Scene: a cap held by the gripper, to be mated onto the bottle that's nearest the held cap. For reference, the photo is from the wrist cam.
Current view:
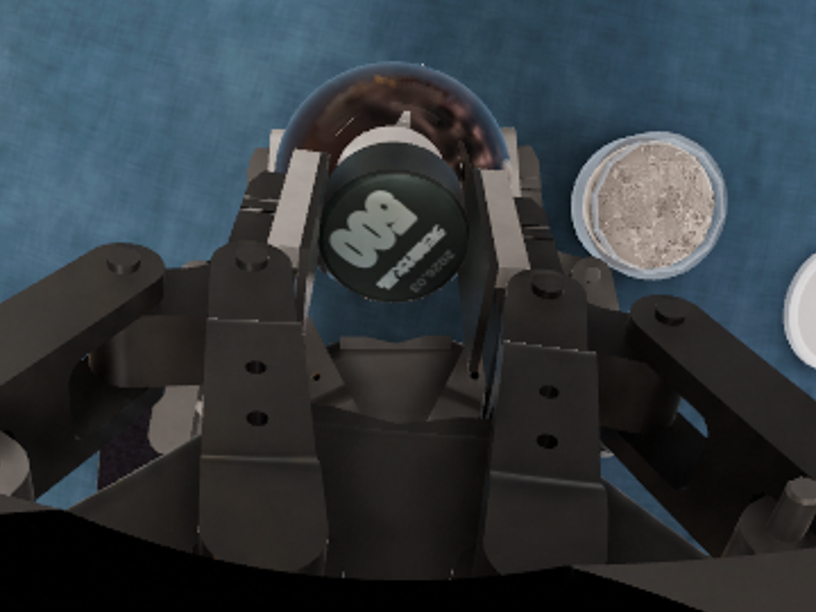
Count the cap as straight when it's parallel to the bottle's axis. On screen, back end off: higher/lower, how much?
Lower, 23°
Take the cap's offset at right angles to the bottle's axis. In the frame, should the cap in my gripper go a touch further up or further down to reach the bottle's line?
up
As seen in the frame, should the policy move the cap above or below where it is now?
Above
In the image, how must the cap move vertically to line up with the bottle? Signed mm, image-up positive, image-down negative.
+5 mm
